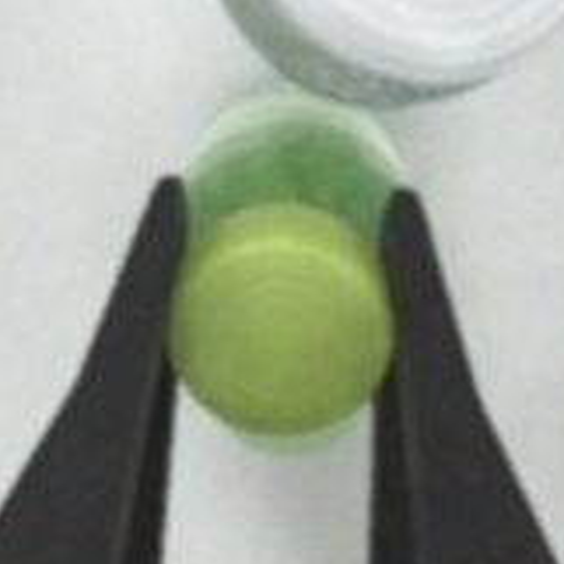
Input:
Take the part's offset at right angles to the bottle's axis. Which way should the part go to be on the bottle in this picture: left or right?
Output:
right
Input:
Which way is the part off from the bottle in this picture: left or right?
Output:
left
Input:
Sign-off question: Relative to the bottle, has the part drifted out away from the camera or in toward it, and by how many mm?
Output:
In toward the camera, 16.6 mm
